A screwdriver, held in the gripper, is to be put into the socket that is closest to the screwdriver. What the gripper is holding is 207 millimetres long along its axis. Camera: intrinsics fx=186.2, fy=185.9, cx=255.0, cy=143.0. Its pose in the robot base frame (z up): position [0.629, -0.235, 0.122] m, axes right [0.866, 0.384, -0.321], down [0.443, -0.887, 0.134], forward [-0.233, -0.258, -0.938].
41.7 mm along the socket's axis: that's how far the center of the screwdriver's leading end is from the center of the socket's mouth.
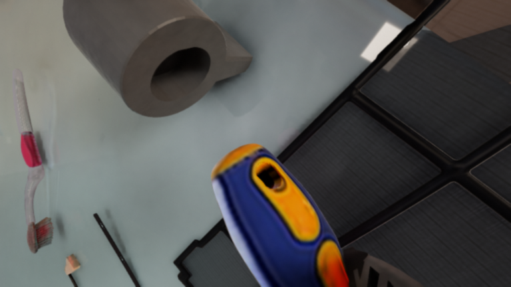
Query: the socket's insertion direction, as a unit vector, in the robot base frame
[-0.94, 0.34, 0.00]
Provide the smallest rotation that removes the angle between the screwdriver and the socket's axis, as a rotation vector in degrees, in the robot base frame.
[1, 2, 11]
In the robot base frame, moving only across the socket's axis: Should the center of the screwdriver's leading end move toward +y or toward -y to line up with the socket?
+y
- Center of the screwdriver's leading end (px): (231, 151)
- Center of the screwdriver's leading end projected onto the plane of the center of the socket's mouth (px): (164, 78)
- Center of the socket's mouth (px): (183, 76)
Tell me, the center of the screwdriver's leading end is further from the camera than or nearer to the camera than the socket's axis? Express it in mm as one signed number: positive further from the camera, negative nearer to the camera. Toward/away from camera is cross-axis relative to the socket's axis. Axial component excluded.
-7
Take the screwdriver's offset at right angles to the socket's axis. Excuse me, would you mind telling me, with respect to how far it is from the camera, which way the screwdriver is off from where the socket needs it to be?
Too near the camera
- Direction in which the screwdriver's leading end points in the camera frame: [-0.53, -0.84, 0.09]
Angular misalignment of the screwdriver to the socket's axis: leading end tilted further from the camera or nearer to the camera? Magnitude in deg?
3° nearer
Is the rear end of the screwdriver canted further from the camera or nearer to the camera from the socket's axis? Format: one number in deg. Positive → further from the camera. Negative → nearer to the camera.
3
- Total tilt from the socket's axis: 11°
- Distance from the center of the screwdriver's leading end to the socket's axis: 9 mm
